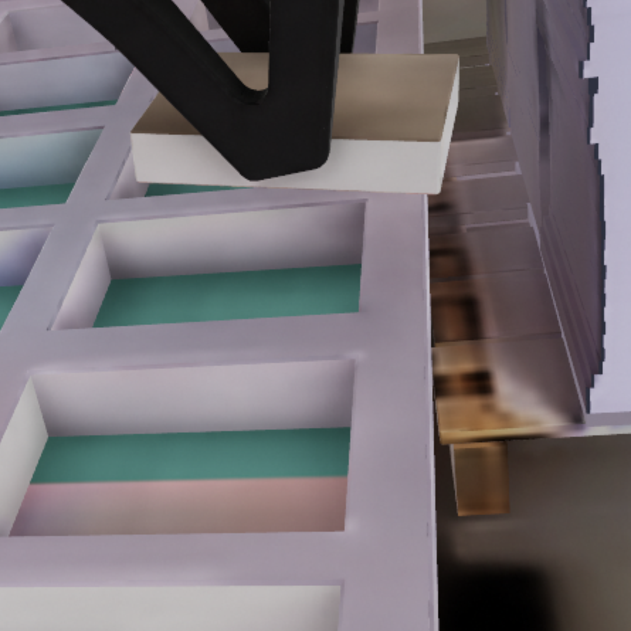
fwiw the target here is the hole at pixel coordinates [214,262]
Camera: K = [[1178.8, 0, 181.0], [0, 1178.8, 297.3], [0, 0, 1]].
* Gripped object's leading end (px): [302, 142]
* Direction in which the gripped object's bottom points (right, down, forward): [0.10, 0.84, 0.53]
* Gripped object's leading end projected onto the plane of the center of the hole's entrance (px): [315, 243]

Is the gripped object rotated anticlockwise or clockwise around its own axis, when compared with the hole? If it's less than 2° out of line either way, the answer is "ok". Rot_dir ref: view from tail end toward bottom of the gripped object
Clockwise

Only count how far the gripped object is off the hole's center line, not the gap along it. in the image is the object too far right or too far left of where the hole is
too far right

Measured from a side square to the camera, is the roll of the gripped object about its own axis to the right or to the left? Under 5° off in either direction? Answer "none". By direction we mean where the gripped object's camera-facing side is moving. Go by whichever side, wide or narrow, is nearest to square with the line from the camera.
Left
